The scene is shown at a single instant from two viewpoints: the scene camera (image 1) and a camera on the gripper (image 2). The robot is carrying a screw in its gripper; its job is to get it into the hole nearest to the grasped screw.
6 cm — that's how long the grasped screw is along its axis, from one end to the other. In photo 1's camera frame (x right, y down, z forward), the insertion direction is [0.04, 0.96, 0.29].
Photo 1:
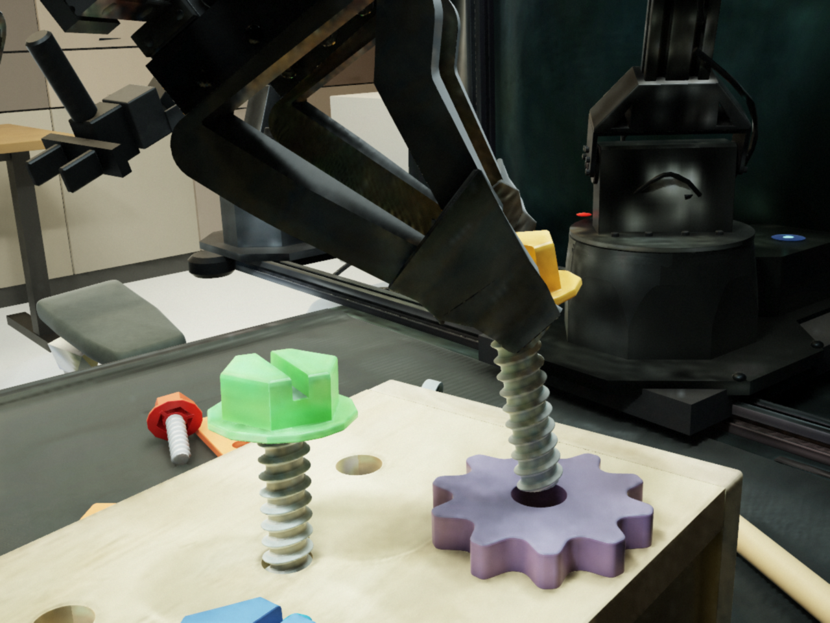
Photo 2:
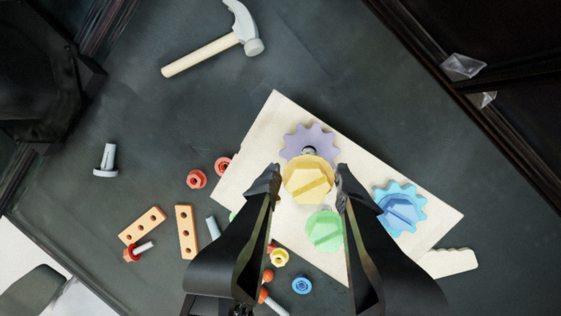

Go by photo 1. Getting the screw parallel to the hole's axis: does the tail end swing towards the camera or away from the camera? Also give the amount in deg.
1 deg towards
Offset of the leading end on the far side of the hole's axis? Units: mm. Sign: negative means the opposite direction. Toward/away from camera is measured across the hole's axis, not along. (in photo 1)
0.3
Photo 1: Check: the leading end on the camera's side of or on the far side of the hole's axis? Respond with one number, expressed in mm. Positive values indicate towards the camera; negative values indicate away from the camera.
-0.3
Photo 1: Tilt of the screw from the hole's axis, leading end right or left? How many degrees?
9 deg right
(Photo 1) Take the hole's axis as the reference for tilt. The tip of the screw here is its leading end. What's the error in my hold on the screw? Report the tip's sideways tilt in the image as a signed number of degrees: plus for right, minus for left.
9°
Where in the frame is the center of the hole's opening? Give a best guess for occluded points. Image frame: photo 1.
(538, 493)
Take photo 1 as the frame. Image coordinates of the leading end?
(538, 484)
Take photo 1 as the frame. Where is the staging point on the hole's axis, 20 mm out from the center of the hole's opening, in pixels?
(539, 416)
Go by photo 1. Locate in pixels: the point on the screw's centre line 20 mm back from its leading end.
(525, 407)
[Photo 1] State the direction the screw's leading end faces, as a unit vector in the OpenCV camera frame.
[0.19, 0.95, 0.25]
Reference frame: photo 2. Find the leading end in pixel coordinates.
(308, 153)
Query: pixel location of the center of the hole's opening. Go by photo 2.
(309, 152)
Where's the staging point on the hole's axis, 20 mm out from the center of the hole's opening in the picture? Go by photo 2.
(309, 157)
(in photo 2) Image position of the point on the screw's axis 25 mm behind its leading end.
(308, 164)
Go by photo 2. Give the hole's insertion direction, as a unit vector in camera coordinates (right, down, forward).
[0.12, -0.22, 0.97]
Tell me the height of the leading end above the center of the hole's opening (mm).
2.3
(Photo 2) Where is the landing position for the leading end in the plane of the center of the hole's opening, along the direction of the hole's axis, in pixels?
(308, 152)
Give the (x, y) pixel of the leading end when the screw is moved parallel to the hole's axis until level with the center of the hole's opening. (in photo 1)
(538, 493)
